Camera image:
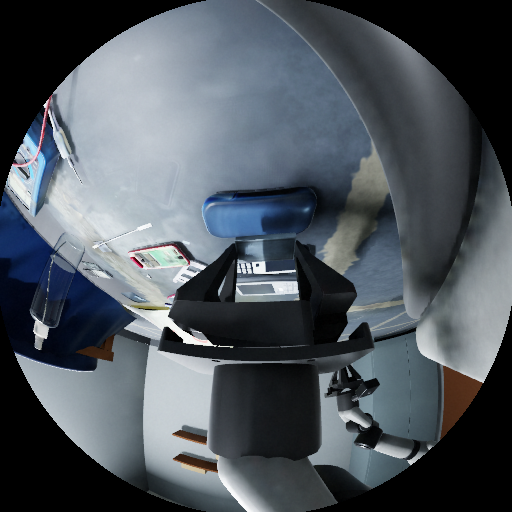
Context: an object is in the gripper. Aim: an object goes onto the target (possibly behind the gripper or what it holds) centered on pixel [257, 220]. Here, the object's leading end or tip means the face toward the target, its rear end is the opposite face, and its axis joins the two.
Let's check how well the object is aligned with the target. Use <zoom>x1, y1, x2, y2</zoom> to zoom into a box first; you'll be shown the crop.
<zoom>130, 120, 370, 360</zoom>
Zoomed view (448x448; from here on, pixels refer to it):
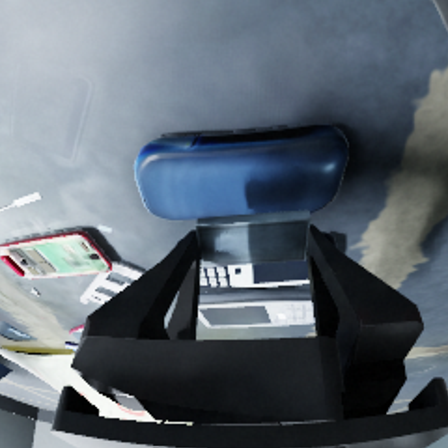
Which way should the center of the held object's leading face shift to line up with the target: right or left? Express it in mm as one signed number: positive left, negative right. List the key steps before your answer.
Leading end at (252, 236), target at (238, 187)
Gap along the axis ≈ 31.8 mm
Pushed straight on, it lands at (251, 188)
Its miss has a component of 13.6 px right
Scale that way ≈ 1.89 px/mm
Offset = 13.6 / 1.89 = 7.2 mm
Answer: 7.2
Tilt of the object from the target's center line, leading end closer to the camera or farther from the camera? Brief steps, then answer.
If it were straight, the object would be seen about 53° from end-on
It's seen about 47° from end-on
Its rear end leans 53 - 47 = 6° closer to the camera, so its leading end points farther from the camera
Answer: Farther
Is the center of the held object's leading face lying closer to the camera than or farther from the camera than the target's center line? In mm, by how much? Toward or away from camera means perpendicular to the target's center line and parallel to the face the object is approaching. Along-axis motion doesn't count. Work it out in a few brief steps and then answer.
Leading end at (252, 236), target at (238, 187)
Gap along the axis ≈ 31.8 mm
Pushed straight on, it lands at (251, 188)
Its miss has a component of 0.5 px farther from the camera
Scale that way ≈ 1.33 px/mm
Offset = 0.5 / 1.33 = 0.4 mm
Answer: 0.4 mm farther
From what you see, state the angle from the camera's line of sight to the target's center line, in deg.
45
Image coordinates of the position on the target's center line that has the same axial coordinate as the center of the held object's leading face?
(236, 235)
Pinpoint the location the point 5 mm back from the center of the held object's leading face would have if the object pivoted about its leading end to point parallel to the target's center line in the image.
(252, 244)
